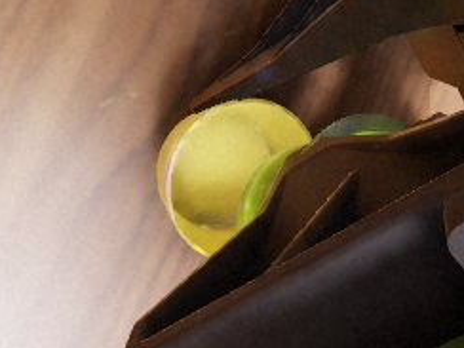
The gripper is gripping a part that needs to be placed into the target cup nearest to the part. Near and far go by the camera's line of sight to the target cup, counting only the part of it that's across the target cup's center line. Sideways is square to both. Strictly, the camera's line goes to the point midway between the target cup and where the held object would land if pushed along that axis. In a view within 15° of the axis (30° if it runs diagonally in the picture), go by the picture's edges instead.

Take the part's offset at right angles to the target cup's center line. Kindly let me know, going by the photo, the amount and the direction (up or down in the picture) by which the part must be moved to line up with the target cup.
Up, 4.3 mm

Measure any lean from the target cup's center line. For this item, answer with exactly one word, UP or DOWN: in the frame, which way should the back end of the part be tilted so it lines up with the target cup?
DOWN

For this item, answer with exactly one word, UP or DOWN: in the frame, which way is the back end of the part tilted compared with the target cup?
UP

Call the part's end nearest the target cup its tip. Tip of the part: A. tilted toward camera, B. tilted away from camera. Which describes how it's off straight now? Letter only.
A

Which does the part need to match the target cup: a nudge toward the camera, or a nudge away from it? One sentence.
It needs a nudge toward the camera.

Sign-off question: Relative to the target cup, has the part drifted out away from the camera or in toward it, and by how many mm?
Out away from the camera, 6.4 mm
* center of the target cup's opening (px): [247, 179]
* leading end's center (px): [295, 215]
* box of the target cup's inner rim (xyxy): [171, 102, 315, 257]
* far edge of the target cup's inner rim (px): [309, 205]
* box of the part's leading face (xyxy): [235, 147, 348, 285]
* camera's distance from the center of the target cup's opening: 22.8 cm
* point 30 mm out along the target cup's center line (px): [289, 196]
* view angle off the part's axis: 34.3 degrees
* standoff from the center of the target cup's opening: 26.1 mm
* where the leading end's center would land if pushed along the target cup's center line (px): [258, 199]
